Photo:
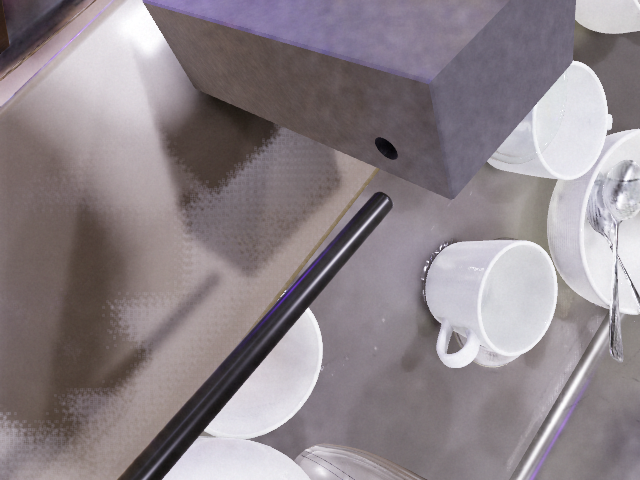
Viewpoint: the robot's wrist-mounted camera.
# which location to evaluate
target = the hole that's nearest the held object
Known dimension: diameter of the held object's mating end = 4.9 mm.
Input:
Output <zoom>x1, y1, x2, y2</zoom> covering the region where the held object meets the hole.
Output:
<zoom>290, 60, 530, 300</zoom>
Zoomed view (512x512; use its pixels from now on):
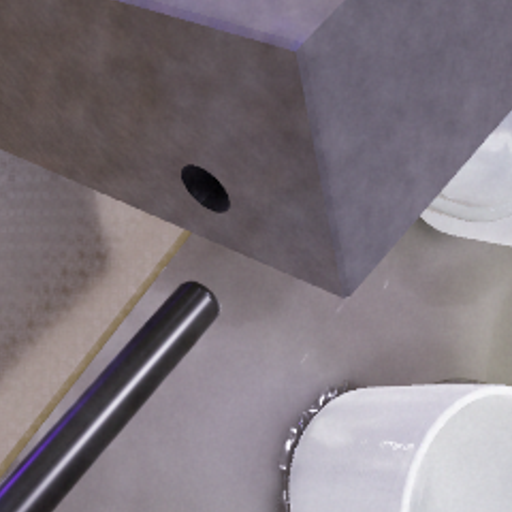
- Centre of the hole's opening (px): (205, 189)
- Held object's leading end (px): (205, 293)
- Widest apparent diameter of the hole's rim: 61 px
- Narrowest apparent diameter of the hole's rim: 29 px
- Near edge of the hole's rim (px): (215, 177)
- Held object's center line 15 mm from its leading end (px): (99, 414)
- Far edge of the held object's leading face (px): (197, 300)
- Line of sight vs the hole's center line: 62°
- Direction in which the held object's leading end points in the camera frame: [0.64, -0.72, 0.26]
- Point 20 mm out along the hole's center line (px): (62, 338)
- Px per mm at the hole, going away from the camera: 5.2
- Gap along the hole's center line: 7.6 mm
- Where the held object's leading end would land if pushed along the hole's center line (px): (256, 237)
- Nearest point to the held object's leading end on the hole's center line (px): (152, 244)
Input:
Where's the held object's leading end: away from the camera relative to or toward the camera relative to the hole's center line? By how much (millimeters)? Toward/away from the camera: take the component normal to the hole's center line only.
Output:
0.0 mm
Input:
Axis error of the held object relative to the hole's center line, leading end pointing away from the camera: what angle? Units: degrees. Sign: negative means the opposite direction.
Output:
-1
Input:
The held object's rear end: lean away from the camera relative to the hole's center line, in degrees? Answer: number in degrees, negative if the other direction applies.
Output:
1
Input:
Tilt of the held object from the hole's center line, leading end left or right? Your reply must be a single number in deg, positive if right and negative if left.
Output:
-1
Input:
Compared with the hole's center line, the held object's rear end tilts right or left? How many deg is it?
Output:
1° right
